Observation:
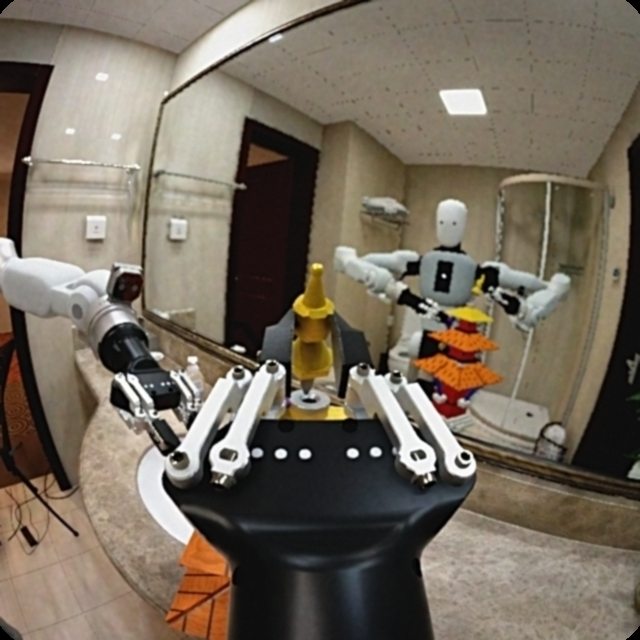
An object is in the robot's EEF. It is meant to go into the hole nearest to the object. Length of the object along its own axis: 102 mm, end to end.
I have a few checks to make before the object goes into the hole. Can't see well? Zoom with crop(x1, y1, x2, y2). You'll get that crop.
crop(240, 330, 340, 430)
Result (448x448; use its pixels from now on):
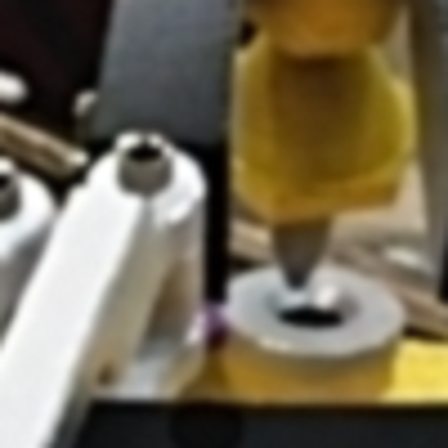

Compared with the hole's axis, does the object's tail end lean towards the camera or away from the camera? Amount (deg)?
Towards, 24 deg

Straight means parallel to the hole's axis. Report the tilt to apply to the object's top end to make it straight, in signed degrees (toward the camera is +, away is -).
-24°

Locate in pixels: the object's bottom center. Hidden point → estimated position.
[295, 283]

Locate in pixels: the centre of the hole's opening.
[312, 305]

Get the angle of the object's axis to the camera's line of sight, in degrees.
39 deg

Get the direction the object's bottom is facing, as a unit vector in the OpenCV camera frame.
[-0.09, 0.79, 0.61]

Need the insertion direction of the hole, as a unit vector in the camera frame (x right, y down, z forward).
[-0.09, 0.97, 0.22]

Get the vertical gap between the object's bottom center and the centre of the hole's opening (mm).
3.8 mm

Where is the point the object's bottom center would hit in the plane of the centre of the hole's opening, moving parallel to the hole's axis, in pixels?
[294, 304]
